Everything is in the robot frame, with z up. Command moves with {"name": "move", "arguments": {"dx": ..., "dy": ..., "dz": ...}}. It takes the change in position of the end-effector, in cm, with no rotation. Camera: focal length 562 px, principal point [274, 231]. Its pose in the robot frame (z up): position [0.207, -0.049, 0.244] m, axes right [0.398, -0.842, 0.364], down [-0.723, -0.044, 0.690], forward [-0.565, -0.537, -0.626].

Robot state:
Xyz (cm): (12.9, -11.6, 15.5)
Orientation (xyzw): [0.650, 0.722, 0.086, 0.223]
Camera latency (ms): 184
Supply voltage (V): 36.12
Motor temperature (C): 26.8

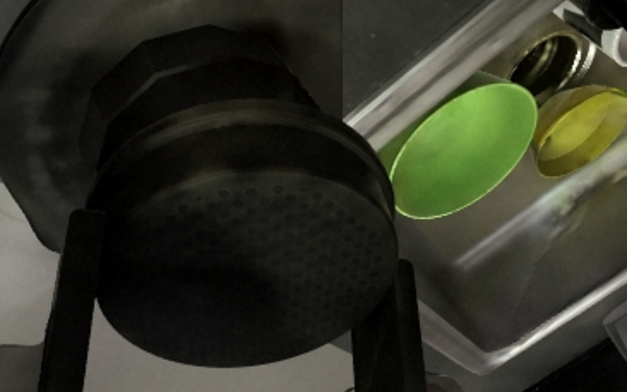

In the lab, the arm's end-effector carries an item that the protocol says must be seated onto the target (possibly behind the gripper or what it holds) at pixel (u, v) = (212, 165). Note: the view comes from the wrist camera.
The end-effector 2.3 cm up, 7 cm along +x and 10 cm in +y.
{"name": "move", "arguments": {"dx": 7.0, "dy": 10.0, "dz": 2.3}}
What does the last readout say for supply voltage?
36.12 V
